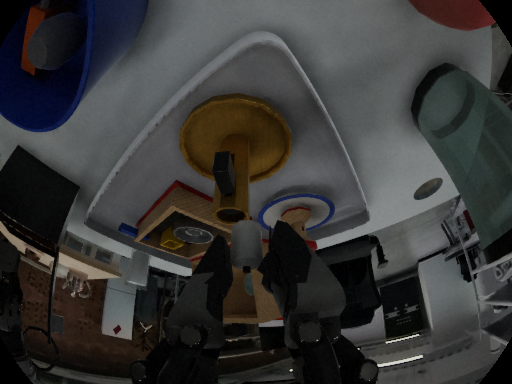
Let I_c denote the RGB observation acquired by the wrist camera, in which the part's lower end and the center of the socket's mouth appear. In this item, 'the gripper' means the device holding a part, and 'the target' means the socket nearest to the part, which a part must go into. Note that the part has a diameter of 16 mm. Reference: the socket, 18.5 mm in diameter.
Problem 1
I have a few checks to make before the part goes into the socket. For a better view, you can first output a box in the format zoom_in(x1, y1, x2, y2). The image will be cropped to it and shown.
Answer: zoom_in(190, 180, 320, 310)
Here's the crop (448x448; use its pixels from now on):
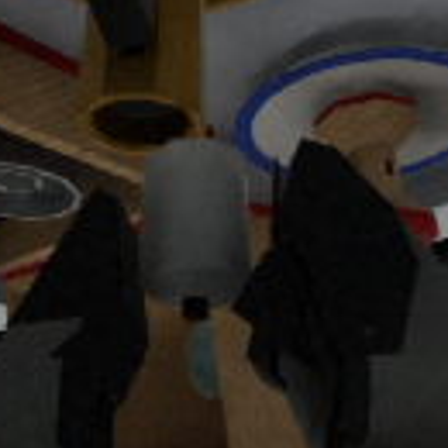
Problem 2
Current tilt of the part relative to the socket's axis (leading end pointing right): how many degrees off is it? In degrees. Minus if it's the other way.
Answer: 1
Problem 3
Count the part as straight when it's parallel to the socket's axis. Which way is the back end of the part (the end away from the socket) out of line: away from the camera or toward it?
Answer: Toward it
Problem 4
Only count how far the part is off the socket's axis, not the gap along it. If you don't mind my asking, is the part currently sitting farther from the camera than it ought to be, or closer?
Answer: closer
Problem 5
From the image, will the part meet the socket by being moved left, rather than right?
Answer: Yes
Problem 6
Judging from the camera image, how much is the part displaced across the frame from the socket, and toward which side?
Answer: 10 mm toward the right
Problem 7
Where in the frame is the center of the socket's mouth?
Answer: (141, 127)
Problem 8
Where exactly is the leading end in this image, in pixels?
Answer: (196, 160)
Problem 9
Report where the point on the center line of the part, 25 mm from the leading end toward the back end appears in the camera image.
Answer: (195, 306)
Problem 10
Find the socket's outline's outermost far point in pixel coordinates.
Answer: (142, 151)
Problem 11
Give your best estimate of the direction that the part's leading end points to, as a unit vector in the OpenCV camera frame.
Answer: [-0.02, -0.76, 0.65]
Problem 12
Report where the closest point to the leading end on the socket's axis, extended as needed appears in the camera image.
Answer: (138, 187)
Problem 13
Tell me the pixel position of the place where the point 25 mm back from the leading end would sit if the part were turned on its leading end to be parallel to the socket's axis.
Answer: (196, 310)
